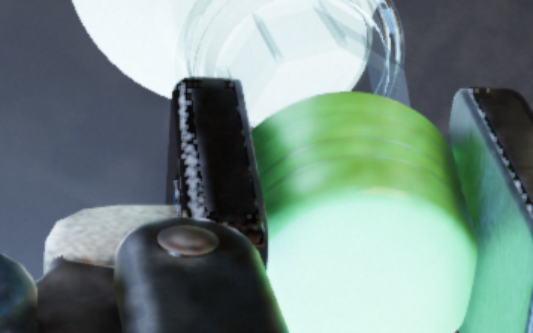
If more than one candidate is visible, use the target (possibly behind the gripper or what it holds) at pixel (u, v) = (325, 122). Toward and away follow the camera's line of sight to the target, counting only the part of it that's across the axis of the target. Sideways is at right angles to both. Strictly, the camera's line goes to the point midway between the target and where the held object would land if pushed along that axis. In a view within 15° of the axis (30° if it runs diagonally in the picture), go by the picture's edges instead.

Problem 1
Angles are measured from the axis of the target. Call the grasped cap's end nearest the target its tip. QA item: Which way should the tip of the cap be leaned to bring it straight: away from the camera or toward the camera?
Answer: The tip should be leaned 7.0° away from the camera.
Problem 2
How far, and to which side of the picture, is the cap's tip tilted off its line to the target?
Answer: 10.5° to the right
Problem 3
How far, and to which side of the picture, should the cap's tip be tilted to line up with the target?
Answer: 10.5° to the left
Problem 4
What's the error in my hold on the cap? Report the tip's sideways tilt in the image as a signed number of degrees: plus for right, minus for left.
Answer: 10.5°
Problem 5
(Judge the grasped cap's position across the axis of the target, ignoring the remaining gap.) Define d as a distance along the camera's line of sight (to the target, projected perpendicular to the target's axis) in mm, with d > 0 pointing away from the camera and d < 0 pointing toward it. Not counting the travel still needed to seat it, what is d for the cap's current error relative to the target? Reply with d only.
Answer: 6
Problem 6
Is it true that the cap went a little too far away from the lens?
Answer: Yes
